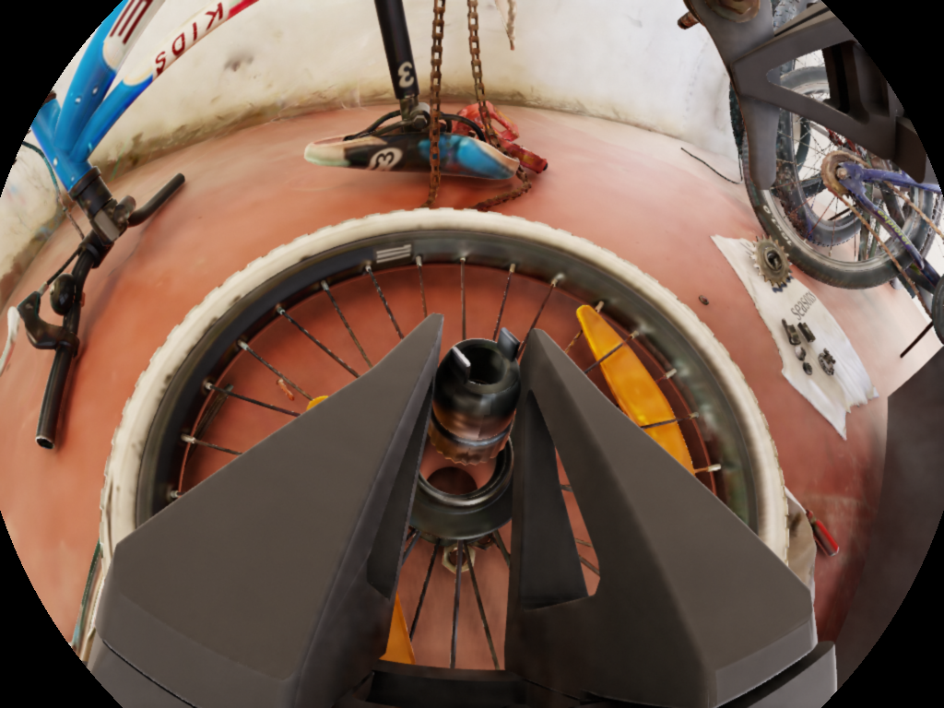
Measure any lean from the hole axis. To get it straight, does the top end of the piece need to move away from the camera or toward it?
Toward
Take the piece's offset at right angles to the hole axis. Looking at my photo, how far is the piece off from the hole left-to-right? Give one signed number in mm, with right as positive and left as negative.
+2 mm
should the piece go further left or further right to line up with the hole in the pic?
further left
